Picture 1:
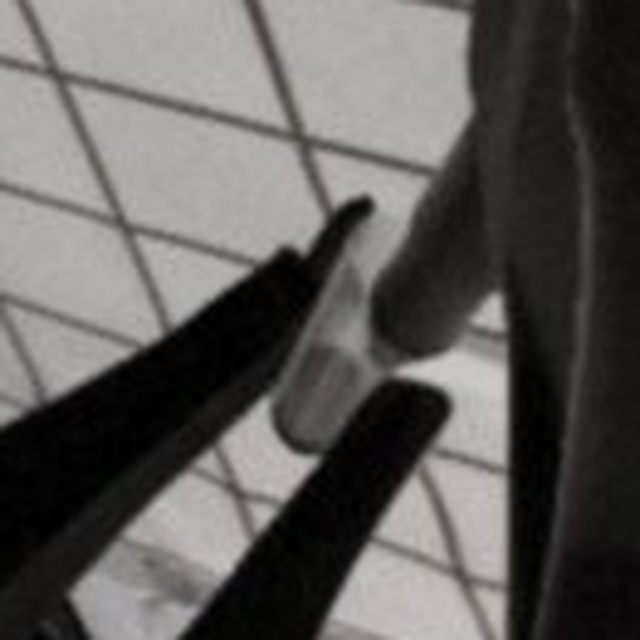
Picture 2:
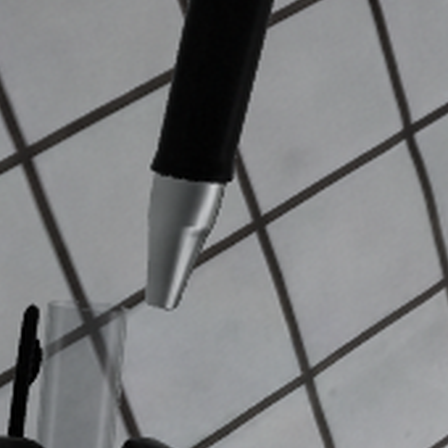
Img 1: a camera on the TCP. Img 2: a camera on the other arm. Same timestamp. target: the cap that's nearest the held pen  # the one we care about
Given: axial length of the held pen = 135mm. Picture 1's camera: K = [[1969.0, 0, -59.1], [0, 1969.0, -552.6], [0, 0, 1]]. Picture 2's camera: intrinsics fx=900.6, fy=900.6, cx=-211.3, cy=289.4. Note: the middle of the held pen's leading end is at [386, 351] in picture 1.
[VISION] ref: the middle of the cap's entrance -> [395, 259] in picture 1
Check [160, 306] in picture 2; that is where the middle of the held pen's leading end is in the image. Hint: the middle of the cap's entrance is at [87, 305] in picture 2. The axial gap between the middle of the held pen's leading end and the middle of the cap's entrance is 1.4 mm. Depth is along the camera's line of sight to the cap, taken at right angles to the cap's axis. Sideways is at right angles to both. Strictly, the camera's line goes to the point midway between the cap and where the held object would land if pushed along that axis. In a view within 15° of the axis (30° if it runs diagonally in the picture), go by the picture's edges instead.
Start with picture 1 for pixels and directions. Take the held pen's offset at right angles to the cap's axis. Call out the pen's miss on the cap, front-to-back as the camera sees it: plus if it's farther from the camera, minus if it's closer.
-9.5 mm
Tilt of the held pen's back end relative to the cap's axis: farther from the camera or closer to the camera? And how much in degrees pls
Closer, 9.2 degrees
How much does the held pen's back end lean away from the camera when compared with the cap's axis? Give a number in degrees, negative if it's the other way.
-9.2
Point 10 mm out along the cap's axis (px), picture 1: [419, 215]
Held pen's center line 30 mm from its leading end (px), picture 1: [448, 262]
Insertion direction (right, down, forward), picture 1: [-0.08, 0.72, 0.69]
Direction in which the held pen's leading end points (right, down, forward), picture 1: [0.00, 0.62, 0.79]
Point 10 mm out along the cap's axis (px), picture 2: [94, 226]
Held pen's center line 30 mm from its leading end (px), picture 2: [221, 40]
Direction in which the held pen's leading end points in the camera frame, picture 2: [-0.11, 0.96, 0.27]
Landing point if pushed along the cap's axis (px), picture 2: [159, 317]
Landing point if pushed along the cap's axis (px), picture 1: [383, 357]
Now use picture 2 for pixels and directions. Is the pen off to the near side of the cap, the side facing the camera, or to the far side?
near
